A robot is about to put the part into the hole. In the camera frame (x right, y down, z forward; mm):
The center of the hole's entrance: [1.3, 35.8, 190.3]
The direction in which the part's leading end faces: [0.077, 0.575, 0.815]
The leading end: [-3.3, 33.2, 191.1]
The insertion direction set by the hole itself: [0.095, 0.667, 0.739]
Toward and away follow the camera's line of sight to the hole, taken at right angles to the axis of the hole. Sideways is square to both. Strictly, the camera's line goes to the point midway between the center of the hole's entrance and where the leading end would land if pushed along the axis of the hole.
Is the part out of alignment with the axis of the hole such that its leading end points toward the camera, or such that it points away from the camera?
Away

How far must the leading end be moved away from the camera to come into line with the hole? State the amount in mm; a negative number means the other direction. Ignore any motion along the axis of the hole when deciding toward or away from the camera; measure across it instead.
-3.1

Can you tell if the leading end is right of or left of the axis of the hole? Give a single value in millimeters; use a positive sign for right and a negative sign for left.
-4.0
